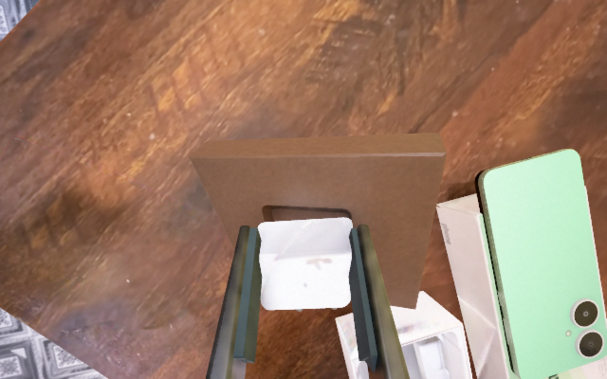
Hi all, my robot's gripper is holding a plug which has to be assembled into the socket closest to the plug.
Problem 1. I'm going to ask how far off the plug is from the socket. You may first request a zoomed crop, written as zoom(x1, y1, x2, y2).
zoom(230, 160, 390, 320)
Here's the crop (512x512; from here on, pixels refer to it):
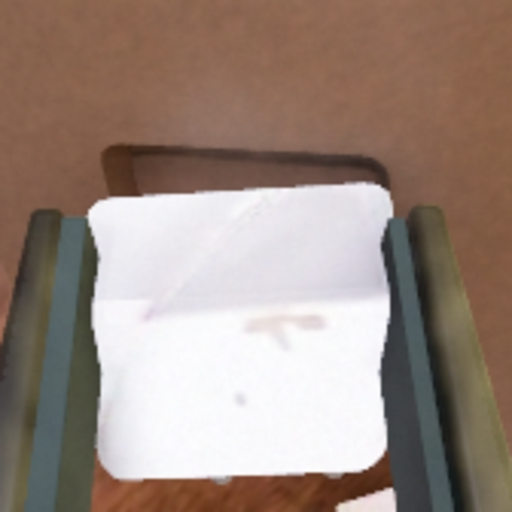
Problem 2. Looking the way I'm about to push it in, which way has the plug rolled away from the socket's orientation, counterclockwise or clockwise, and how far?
Clockwise, 4°.
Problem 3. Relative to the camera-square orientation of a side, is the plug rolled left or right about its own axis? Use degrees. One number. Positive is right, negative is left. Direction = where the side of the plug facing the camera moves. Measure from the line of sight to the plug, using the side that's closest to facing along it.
-5
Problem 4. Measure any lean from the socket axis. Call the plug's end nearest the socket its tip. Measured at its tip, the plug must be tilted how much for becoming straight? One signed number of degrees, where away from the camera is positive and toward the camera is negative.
-3°
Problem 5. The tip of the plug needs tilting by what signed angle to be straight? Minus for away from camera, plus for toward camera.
+3°
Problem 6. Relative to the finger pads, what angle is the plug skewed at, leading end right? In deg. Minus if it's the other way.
+1
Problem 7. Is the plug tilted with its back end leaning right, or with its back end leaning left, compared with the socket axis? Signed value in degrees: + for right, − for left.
+14
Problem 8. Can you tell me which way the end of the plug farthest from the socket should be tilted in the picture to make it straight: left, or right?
Left
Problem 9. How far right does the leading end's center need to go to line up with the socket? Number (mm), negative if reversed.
-0.2
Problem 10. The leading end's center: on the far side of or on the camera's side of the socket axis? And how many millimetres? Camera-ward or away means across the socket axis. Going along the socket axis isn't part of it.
2.7 mm to the camera's side
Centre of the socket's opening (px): x=246, y=251
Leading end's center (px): x=239, y=278
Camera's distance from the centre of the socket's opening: 14.0 cm
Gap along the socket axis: 8.1 mm
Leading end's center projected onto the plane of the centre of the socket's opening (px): x=251, y=241
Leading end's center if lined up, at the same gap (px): x=234, y=288
